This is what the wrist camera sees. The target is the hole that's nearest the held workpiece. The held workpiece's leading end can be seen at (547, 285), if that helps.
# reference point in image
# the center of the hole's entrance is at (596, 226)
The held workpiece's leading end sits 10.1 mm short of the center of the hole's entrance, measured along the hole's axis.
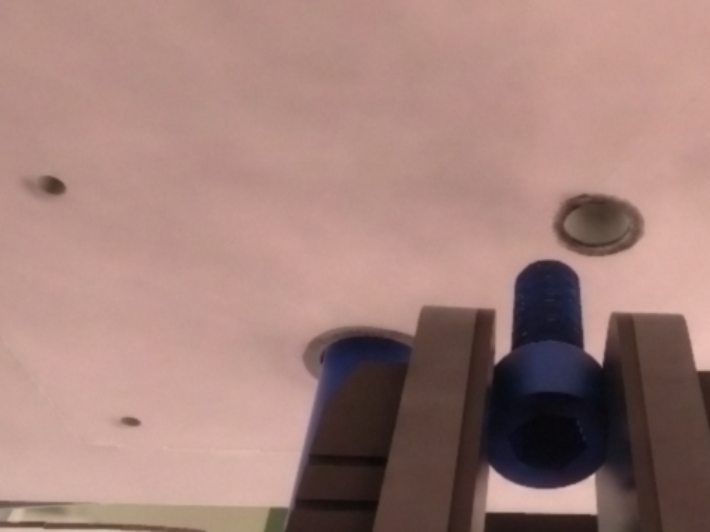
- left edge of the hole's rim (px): (563, 226)
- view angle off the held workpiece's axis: 32°
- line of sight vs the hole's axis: 48°
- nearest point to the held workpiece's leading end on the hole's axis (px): (598, 286)
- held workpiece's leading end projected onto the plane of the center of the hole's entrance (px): (548, 225)
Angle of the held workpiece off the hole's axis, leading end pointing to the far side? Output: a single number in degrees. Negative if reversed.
20
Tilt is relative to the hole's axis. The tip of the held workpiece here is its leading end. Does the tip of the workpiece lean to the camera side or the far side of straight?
It leans to the far side, by 20°.
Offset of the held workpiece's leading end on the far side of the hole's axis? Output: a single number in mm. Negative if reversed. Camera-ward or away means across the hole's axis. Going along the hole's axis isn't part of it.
-0.3
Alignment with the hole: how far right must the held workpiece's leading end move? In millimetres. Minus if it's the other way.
6.4
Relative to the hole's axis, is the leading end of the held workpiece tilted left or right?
left
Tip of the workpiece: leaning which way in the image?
Left
